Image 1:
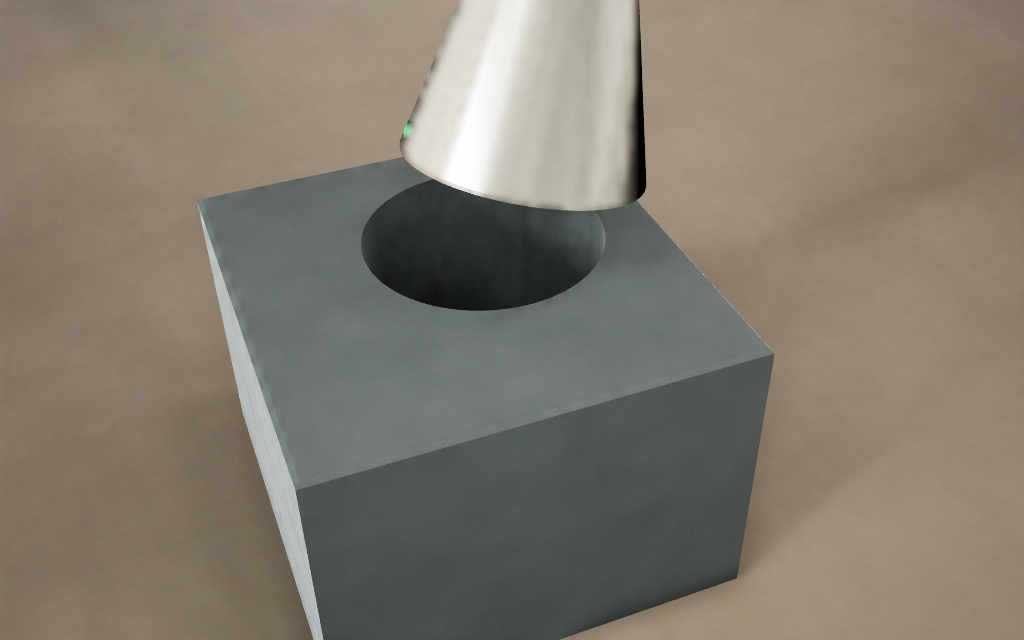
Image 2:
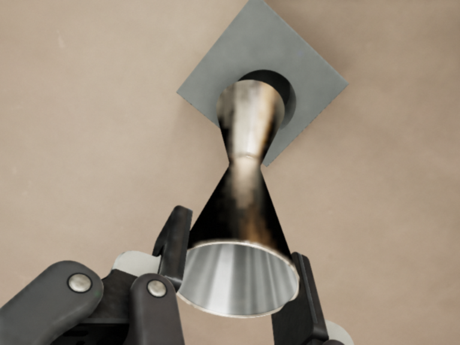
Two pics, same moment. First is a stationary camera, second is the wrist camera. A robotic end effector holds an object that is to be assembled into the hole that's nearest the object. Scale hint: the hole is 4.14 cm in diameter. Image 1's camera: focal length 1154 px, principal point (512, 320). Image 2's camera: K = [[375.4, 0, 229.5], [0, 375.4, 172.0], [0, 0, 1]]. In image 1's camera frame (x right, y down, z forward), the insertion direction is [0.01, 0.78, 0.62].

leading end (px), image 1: (523, 165)
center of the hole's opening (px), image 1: (483, 235)
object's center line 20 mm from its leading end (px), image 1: (545, 40)
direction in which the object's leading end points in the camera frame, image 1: [-0.17, 0.89, 0.42]
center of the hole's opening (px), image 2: (262, 104)
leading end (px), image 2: (250, 110)
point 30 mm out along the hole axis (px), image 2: (264, 117)
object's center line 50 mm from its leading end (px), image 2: (244, 165)
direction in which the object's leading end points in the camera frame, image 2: [0.09, -0.65, 0.75]
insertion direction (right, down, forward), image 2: [0.04, -0.41, 0.91]
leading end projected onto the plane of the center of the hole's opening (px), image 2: (249, 104)
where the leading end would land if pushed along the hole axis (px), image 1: (523, 246)
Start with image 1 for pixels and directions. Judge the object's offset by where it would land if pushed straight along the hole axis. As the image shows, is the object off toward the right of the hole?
Yes
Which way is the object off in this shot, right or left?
It's off to the right.
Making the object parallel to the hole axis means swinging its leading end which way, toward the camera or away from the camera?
away
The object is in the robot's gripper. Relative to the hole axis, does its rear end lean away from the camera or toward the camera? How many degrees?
away, 13 degrees
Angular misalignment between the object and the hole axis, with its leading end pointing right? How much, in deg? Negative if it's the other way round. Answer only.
-11
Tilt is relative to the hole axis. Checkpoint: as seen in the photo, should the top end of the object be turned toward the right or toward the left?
left
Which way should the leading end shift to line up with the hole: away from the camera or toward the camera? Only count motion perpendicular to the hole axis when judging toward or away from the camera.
away
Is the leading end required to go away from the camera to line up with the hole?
yes
